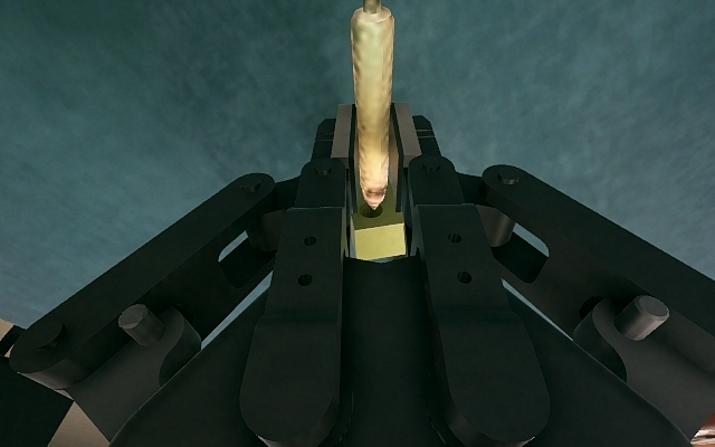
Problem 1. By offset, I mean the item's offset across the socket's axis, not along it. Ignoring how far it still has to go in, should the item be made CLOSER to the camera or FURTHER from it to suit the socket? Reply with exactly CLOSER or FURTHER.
FURTHER

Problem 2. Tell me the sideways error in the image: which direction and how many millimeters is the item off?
Right, 1.7 mm

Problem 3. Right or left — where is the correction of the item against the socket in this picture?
Left

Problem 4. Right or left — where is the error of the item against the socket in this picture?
Right

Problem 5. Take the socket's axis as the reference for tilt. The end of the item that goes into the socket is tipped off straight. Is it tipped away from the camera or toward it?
away

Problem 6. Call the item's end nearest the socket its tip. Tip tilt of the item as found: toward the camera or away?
As found, the tip is tilted 13° away from the camera.
